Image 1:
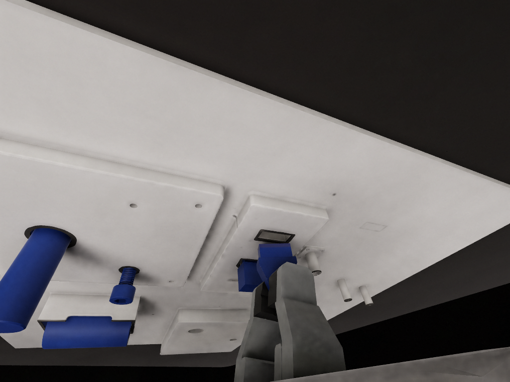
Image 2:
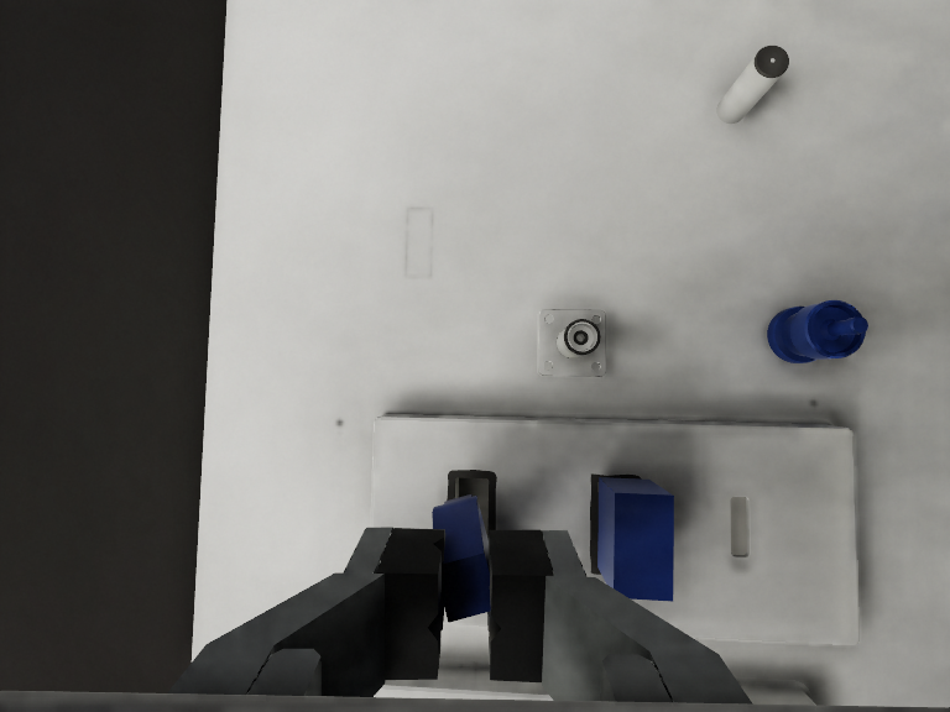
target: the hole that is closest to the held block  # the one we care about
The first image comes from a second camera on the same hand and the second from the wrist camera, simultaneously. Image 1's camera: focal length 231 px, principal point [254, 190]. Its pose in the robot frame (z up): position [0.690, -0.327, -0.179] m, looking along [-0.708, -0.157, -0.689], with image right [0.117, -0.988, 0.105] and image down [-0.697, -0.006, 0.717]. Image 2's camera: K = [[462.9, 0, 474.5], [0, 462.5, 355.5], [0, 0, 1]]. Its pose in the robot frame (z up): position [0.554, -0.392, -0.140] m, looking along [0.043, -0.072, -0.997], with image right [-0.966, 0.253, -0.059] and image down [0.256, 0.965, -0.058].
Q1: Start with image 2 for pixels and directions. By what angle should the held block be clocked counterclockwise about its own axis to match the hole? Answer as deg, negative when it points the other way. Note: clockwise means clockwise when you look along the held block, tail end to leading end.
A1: -16
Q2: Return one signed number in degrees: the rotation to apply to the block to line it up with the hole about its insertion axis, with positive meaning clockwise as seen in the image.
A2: 16
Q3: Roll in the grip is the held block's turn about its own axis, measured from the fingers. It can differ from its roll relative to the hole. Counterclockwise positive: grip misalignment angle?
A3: +16°
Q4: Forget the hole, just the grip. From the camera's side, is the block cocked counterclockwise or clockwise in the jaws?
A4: counterclockwise
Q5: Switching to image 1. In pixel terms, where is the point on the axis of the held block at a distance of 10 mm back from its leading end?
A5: [276, 262]
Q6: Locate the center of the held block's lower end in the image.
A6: [273, 246]
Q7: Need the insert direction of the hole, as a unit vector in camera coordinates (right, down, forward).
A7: [-0.11, -0.72, 0.69]
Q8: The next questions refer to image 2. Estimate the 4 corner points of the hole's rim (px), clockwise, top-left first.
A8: [454, 477], [489, 478], [487, 562], [452, 561]
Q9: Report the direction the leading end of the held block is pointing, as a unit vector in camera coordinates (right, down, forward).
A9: [0.00, 0.07, 1.00]
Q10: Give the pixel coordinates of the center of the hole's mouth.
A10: [471, 519]
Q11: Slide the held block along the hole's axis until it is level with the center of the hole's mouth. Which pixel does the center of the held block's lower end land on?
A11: [470, 528]
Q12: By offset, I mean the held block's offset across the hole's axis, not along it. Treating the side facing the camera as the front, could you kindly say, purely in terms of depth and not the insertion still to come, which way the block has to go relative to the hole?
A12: Toward the front
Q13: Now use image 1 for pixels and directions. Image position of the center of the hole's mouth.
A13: [274, 237]
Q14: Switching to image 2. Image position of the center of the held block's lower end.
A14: [468, 537]
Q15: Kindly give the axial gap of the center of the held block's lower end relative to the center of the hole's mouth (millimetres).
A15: 6.7
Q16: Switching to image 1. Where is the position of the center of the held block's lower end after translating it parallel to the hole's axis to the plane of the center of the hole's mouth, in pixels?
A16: [271, 236]
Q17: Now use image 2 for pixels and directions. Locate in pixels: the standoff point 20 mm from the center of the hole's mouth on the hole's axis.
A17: [464, 548]
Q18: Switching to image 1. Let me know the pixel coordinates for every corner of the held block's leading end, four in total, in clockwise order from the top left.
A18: [259, 243], [290, 243], [287, 248], [257, 249]
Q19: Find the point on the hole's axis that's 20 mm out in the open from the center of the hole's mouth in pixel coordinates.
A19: [280, 267]
